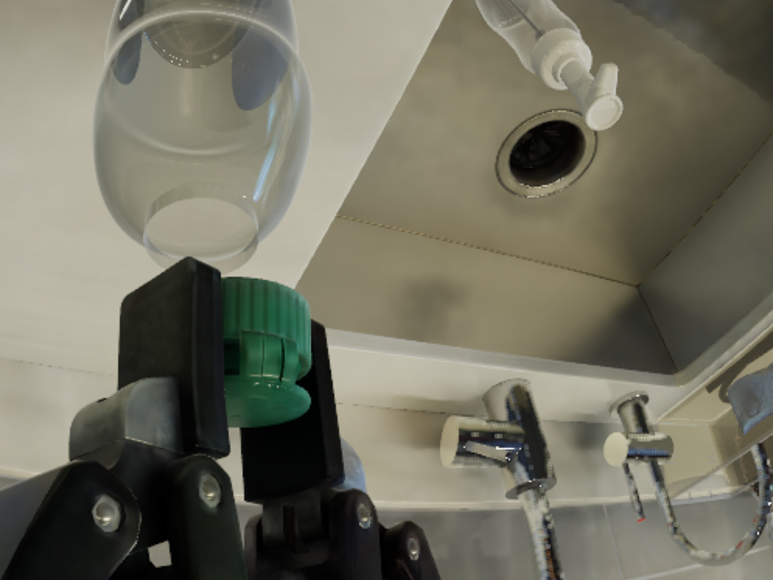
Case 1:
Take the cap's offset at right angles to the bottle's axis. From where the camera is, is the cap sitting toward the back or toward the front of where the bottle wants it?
back

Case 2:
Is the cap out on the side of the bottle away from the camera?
Yes

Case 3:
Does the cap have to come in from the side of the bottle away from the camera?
Yes

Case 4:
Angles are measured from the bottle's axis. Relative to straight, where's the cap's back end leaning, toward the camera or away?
It's leaning away from the camera.

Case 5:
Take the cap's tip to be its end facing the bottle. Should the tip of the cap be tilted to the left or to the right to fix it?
The tip should be tilted to the left.

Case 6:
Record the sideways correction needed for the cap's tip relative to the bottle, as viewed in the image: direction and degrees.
Left, 3°

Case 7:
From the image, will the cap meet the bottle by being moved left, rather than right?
Yes

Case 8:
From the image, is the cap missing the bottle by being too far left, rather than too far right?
No

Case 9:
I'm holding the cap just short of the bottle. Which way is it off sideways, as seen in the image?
Right.
